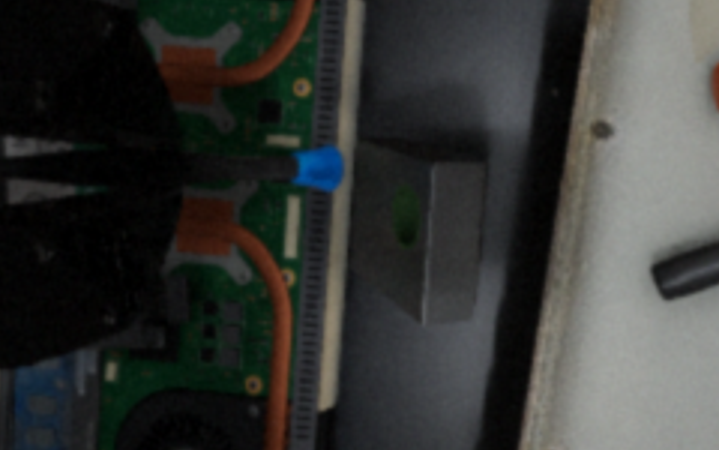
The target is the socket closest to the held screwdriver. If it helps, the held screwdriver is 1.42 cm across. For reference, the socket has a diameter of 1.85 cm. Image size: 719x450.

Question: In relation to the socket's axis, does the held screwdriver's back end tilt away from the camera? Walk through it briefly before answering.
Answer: If it were straight, the held screwdriver would be seen about 69° from end-on
It's seen about 64° from end-on
Its back end leans 69 - 64 = 5° toward the camera, so its leading end points away from the camera
Final answer: no
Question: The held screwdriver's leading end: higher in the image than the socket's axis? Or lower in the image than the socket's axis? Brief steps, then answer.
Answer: Leading end at (335, 168), socket at (405, 217)
Gap along the axis ≈ 23.8 mm
Pushed straight in, it lands at (402, 167)
Its miss has a component of 50.0 px up in the image
Scale that way ≈ 3.01 px/mm
Offset = 50.0 / 3.01 = 16.6 mm
Final answer: higher
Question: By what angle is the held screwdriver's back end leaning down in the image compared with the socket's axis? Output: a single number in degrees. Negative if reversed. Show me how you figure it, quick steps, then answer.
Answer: Leading end at (335, 168)
50 mm back along its center line: (169, 167)
If it were straight, that would be at (166, 170)
The difference has a component of 1.5 px up in the image
At about 3.6 px/mm, that's 1.5 / 3.6 = 0.4 mm
Its back end leans asin(0.4 / 50) = 0° that way
Final answer: 0
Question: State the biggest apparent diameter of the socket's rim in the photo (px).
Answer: 57
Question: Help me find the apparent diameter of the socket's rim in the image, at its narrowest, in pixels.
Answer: 25
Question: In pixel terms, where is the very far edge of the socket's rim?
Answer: (393, 216)
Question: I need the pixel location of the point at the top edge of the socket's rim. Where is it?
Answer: (404, 188)
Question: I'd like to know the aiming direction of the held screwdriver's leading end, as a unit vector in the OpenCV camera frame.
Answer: [0.82, 0.00, 0.57]
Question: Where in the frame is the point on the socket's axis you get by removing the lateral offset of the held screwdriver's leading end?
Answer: (337, 220)
